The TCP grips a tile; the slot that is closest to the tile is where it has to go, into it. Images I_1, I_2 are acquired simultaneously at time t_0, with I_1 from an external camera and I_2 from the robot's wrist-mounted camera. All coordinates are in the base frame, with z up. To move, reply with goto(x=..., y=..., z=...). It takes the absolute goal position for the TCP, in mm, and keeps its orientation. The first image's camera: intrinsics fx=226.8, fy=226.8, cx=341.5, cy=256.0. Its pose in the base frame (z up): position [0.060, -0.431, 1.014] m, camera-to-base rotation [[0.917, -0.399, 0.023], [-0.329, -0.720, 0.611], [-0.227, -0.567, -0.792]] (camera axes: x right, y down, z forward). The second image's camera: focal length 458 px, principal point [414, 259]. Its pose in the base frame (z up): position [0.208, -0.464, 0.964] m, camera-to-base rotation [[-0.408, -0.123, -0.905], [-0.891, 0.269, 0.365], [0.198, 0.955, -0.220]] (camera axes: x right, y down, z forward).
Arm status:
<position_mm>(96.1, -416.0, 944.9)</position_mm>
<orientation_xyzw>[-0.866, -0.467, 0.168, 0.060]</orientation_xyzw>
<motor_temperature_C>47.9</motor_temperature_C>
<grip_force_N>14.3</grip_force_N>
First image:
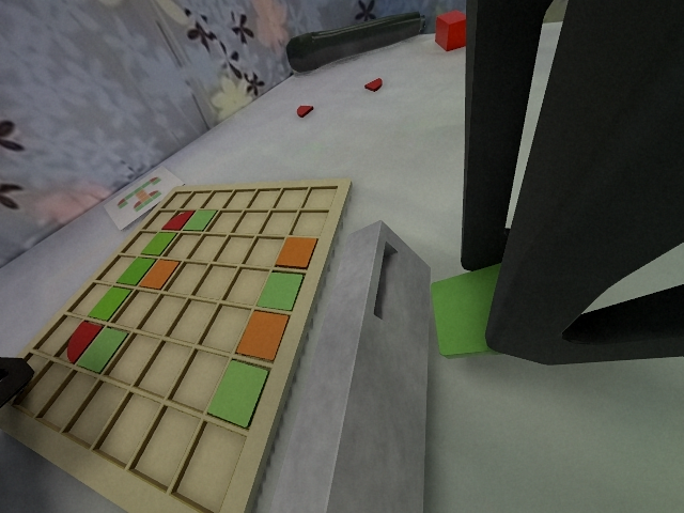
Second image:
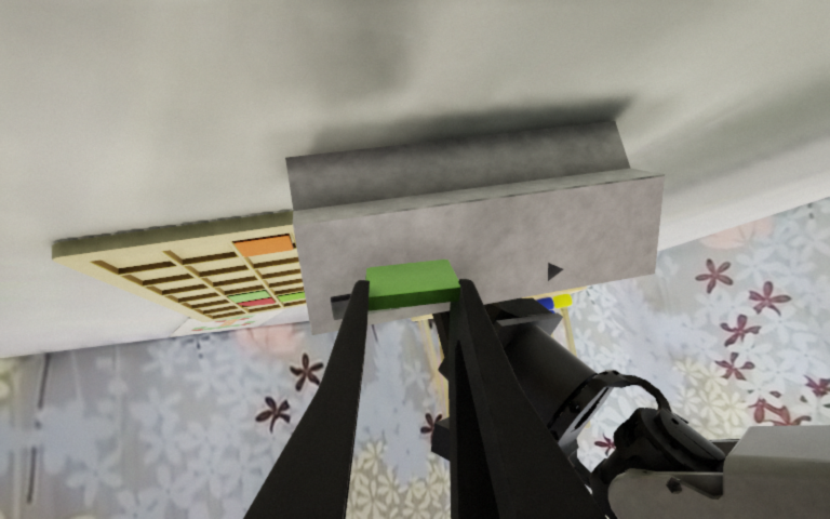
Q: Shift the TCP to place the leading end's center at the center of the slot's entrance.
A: goto(x=87.3, y=-398.7, z=950.5)
